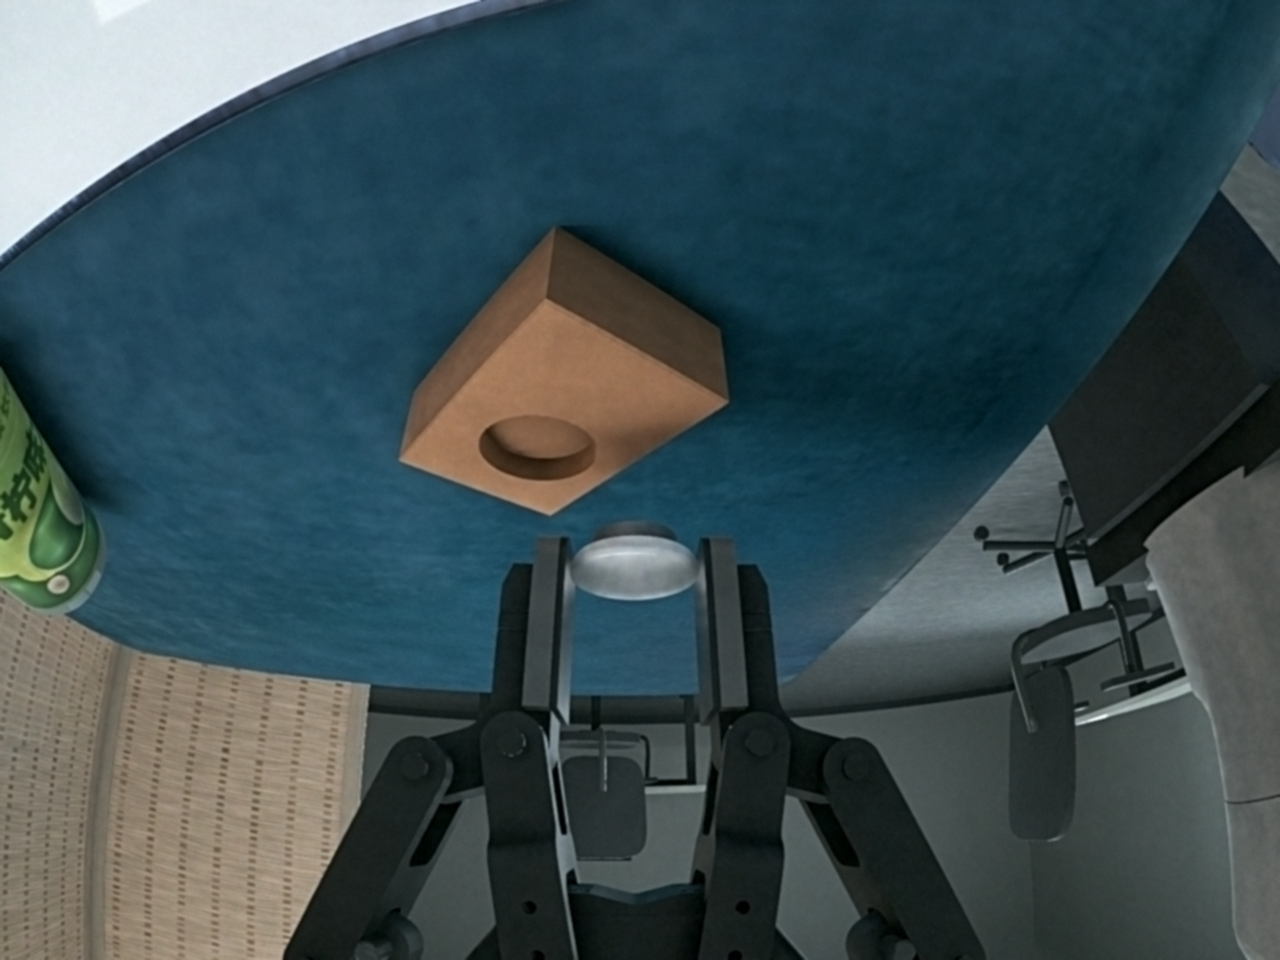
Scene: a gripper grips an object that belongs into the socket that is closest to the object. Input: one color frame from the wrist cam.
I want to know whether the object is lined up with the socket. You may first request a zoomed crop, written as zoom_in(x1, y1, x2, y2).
zoom_in(370, 210, 850, 690)
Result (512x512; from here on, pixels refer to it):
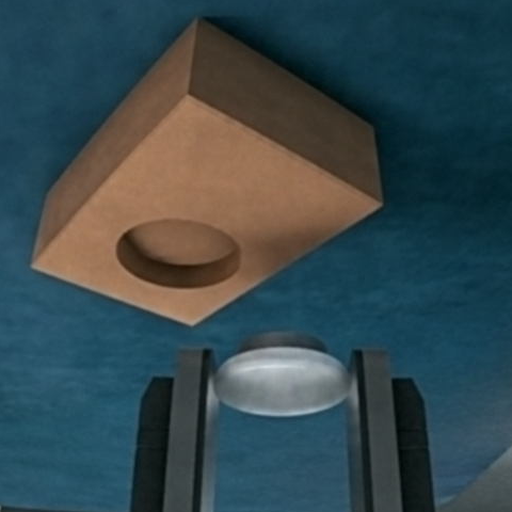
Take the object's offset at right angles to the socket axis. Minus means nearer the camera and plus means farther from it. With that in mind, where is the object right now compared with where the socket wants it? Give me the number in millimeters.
-4 mm
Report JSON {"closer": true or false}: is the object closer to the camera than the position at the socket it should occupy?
{"closer": true}
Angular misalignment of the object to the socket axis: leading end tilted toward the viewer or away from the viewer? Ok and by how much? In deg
0.5° away
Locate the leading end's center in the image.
[281, 352]
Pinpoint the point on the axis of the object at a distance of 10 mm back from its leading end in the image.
[282, 396]
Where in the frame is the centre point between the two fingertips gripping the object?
[282, 395]
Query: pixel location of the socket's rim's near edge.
[176, 218]
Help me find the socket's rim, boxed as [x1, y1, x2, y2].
[115, 218, 242, 288]
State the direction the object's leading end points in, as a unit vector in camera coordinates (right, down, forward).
[-0.01, -0.86, 0.51]
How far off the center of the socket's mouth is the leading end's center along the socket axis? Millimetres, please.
25 mm
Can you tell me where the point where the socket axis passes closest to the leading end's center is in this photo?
[171, 355]
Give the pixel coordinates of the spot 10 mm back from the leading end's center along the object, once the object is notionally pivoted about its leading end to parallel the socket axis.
[282, 396]
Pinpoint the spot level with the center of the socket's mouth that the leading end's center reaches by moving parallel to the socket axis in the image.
[280, 251]
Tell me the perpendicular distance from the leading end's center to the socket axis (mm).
24
